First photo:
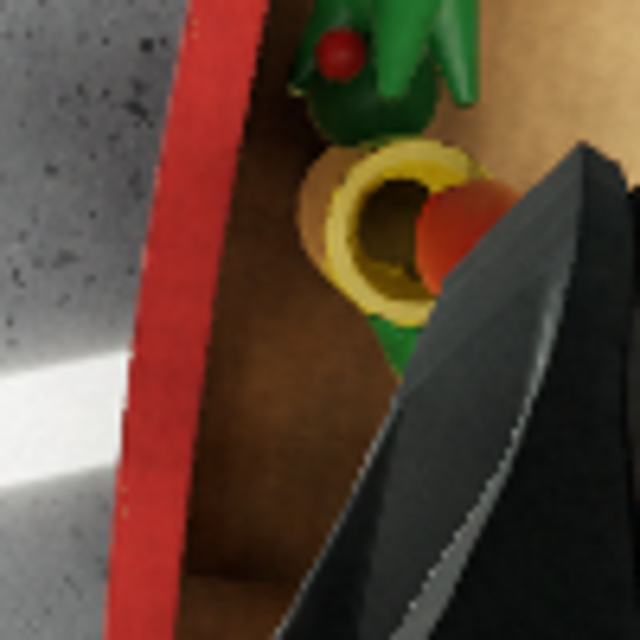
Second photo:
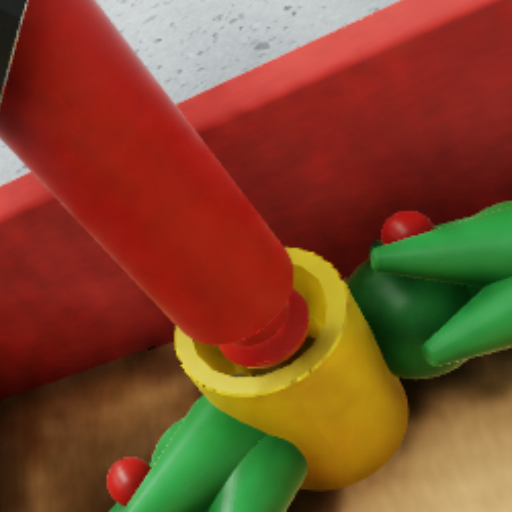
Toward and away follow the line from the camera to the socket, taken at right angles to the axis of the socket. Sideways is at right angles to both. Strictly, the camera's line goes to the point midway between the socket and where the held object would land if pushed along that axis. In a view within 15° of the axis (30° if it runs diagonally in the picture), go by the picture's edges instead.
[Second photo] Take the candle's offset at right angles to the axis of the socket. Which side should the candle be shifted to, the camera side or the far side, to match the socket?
The far side, 5 mm.
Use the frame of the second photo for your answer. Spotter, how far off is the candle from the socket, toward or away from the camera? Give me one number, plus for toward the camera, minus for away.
+5 mm
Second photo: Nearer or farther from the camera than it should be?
nearer
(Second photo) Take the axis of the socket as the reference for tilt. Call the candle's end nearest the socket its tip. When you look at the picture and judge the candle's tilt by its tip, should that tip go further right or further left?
The tip should go further left.
